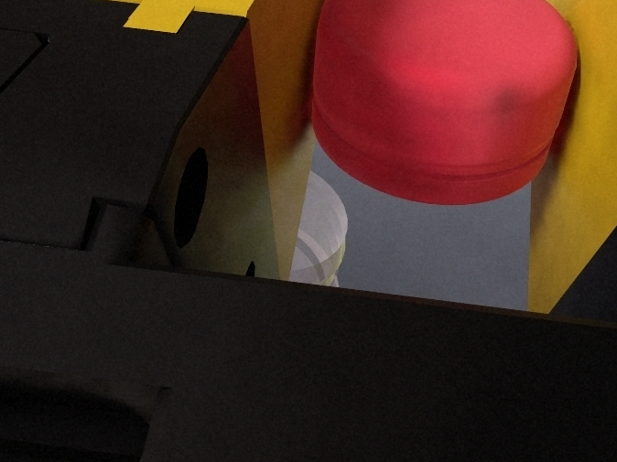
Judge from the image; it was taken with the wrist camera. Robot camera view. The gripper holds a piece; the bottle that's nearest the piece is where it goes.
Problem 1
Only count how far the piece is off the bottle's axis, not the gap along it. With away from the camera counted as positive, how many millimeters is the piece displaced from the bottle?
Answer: -5.2 mm
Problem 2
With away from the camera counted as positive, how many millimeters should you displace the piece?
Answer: 5.2 mm
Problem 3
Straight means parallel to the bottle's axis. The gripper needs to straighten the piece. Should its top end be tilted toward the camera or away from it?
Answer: away
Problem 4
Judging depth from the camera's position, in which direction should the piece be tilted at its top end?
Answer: Away from the camera's position
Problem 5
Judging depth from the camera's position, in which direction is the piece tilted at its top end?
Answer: Toward the camera's position
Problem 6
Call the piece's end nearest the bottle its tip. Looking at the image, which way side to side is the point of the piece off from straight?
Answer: Right
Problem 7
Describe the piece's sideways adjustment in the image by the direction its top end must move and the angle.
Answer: Right, 10.6°
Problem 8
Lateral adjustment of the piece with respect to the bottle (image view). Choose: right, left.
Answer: Left
